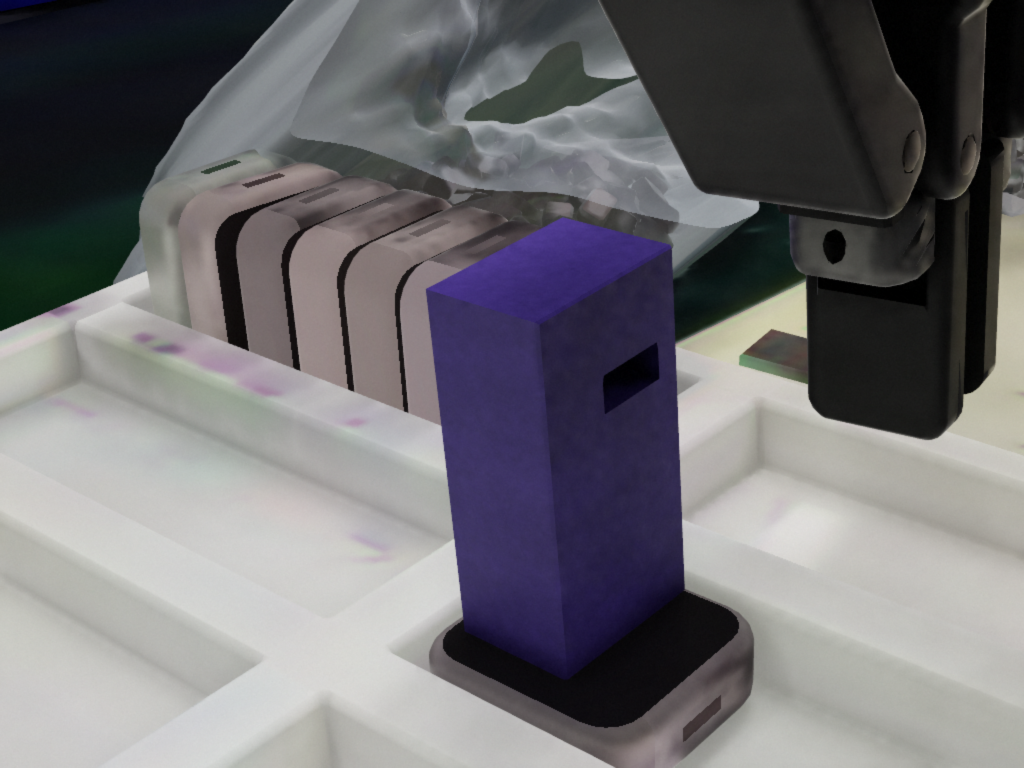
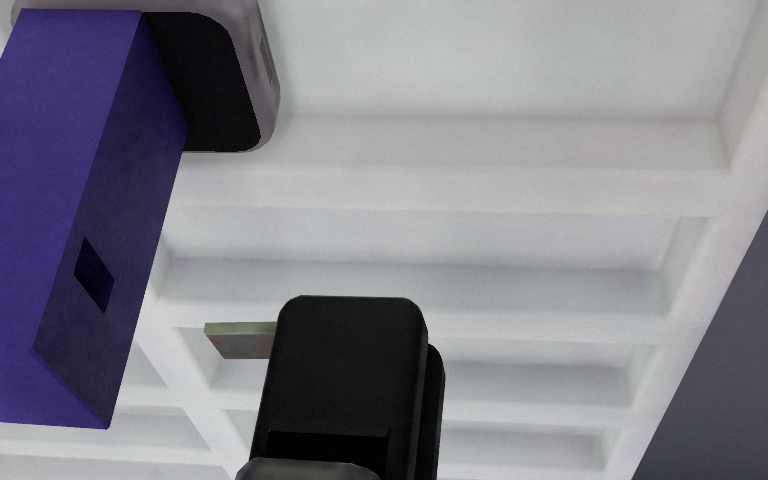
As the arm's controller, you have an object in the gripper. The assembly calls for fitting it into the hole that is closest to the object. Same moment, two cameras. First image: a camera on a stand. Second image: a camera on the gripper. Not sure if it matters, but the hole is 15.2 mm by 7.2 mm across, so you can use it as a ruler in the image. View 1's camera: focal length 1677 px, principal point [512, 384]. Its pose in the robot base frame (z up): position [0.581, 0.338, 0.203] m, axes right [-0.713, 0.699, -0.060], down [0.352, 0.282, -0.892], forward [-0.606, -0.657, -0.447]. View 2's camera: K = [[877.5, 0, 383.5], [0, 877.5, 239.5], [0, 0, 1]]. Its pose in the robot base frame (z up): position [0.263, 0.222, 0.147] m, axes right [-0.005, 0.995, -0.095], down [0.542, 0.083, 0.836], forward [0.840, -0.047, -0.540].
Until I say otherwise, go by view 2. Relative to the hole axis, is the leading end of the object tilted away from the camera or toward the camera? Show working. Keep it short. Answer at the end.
Leading end at [214, 341]
10 mm back along its center line: [274, 340]
If it were straight, that would be at [275, 345]
The difference has a component of 0.9 px toward the camera
At about 1.43 px/mm, that's 0.9 / 1.43 = 0.6 mm
Its rear end leans asin(0.6 / 10) = 3° that way, so its leading end points away from the camera
Answer: away

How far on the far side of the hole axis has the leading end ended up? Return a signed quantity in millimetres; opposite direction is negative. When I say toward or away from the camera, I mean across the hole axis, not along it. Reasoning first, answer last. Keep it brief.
View 2: leading end at [214, 341], hole at [95, 276]
View 1: leading end at [754, 346], hole at [631, 377]
Let g be the gap along the axis, d the offset away from view 2's camera, and s the offset downward in view 2
s ≈ 9.7 mm
In view 2 it looks 18.9 mm out along the axis: 0.91 g + 0.41 d - 0.01 s = 18.9
In view 1 it looks -10.6 mm across the axis (down is positive): 0.87 d - 0.5 s = -10.6
Solving: g = 23.9 mm, d = -6.6 mm
Answer: -6.6

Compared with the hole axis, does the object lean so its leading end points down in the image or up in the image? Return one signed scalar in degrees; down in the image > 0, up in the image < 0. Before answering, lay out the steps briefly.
Leading end at [214, 341]
10 mm back along its center line: [274, 340]
If it were straight, that would be at [275, 345]
The difference has a component of 4.4 px up in the image
At about 6.31 px/mm, that's 4.4 / 6.31 = 0.7 mm
Its rear end leans asin(0.7 / 10) = 4° that way, so its leading end points down in the image
Answer: 4

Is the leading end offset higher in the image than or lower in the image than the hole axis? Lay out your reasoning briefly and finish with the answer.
Leading end at [214, 341], hole at [95, 276]
Gap along the axis ≈ 23.9 mm
Pushed straight in, it lands at [72, 333]
Its miss has a component of 58.0 px down in the image
Scale that way ≈ 5.97 px/mm
Offset = 58.0 / 5.97 = 9.7 mm
Answer: lower
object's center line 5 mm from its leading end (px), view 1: [783, 353]
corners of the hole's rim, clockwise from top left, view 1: [602, 376], [657, 341], [659, 378], [604, 414]
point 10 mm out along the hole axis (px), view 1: [679, 392]
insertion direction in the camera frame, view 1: [-0.75, -0.26, 0.61]
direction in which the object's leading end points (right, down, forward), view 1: [-0.81, -0.25, 0.54]
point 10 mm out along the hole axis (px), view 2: [150, 279]
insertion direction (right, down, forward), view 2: [-0.99, -0.04, 0.11]
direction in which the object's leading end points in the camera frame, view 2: [-0.99, 0.03, 0.16]
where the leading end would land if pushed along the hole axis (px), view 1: [634, 311]
